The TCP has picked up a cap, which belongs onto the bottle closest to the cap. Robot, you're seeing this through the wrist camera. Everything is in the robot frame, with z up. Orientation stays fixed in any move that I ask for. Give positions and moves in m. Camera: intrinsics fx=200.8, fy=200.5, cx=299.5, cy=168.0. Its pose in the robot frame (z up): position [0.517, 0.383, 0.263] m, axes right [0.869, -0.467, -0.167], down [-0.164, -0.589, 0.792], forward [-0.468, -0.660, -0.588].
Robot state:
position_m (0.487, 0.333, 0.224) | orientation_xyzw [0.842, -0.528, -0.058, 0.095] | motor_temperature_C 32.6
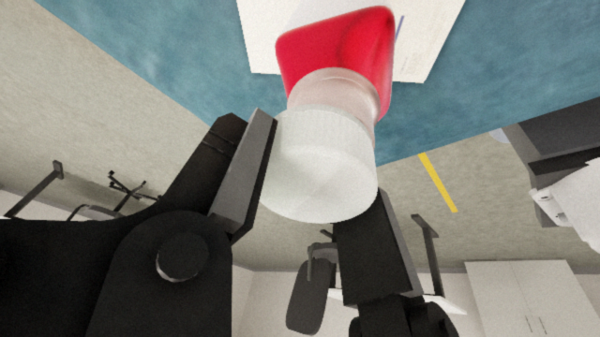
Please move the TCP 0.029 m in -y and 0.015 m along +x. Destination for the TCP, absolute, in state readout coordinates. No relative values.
(0.502, 0.304, 0.224)
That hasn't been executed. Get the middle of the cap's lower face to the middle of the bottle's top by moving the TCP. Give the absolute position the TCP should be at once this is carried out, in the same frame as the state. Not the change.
(0.491, 0.331, 0.221)
